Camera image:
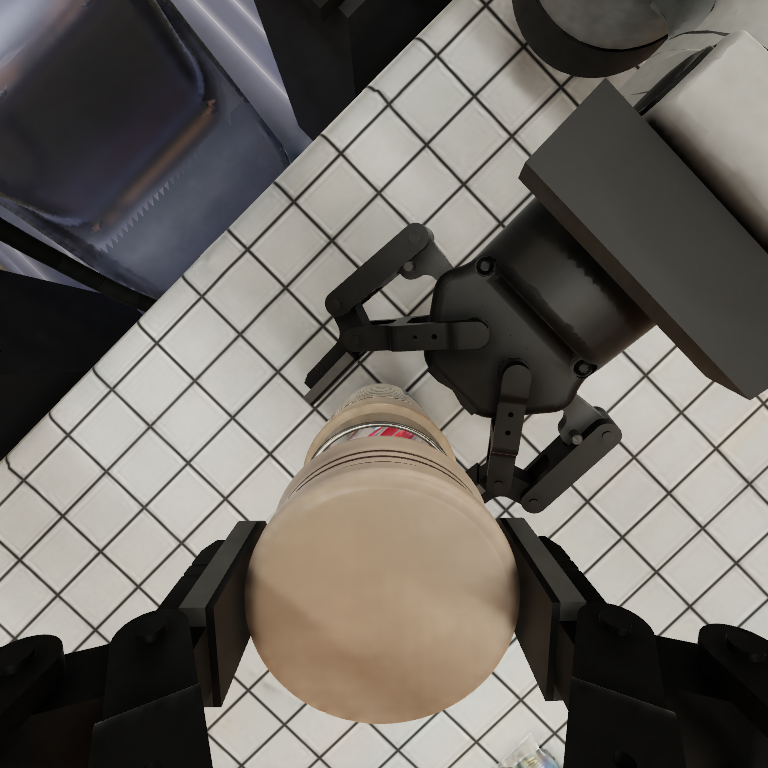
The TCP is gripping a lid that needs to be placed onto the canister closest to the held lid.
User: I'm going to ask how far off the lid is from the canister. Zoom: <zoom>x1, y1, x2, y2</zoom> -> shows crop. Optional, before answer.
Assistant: <zoom>230, 320, 630, 720</zoom>
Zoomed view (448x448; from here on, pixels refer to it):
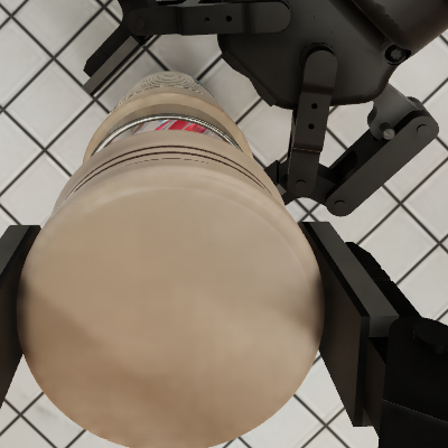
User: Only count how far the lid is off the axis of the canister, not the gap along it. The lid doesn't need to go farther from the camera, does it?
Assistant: No, it doesn't.
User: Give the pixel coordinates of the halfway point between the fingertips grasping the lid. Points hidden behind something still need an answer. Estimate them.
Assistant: (170, 259)
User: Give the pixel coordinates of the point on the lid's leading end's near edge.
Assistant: (170, 128)
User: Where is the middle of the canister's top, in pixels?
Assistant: (168, 204)
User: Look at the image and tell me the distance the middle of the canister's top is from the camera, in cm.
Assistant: 15.4 cm
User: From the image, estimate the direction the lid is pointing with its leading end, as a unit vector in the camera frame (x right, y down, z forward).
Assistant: [-0.02, -0.15, 0.99]
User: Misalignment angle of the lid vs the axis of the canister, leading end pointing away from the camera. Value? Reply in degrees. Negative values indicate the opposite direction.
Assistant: -5
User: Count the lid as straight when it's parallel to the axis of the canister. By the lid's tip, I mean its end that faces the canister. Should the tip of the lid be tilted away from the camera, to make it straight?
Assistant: Yes
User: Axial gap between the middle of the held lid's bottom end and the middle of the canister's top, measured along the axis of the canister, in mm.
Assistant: 21.2 mm
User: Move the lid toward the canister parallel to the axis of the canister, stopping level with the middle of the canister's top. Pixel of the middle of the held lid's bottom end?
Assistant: (169, 217)
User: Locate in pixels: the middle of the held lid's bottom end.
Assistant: (169, 246)
